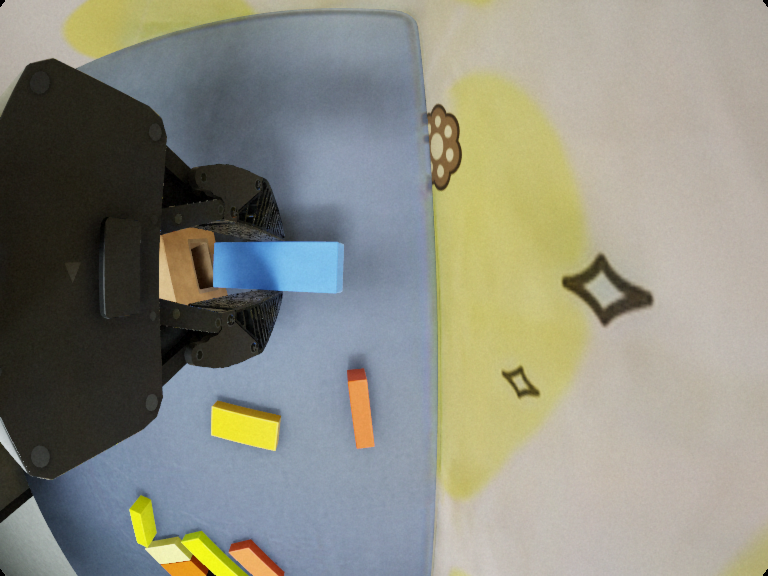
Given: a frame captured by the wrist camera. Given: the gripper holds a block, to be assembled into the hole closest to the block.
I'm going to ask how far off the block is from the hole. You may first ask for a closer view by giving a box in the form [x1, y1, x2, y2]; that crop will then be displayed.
[140, 100, 390, 350]
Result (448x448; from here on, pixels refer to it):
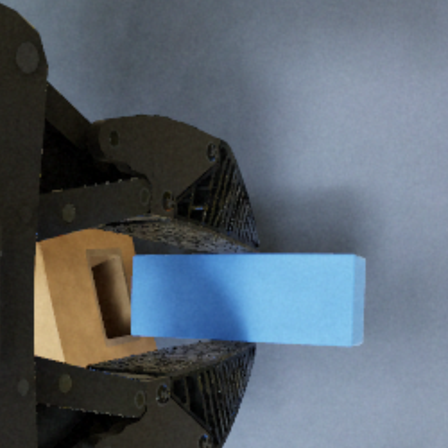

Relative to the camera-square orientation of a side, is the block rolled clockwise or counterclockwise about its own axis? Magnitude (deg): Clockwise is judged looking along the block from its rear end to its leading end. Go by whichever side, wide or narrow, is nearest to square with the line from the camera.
0°

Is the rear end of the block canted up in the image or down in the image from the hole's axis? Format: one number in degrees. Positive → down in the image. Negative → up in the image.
17

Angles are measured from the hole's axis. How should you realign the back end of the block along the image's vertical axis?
Tilt it up

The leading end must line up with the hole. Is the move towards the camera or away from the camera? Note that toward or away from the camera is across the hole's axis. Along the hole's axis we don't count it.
Towards

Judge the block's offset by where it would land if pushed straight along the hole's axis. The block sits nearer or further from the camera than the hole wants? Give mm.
Further, 8.3 mm.

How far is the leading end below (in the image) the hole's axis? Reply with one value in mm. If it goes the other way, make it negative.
3.8

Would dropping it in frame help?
No

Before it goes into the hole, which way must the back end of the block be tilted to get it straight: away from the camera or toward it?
The back end must be tilted 5° toward the camera.

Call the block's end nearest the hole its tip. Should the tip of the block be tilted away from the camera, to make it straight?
Yes
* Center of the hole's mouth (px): (113, 295)
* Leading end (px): (142, 295)
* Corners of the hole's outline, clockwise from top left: (89, 256), (119, 254), (137, 333), (107, 339)
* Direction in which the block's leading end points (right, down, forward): [-0.99, -0.04, 0.13]
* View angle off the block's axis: 54°
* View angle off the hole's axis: 44°
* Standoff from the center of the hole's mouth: 6.3 mm
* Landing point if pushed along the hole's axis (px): (130, 299)
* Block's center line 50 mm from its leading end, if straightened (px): (248, 257)
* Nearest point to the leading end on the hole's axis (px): (124, 291)
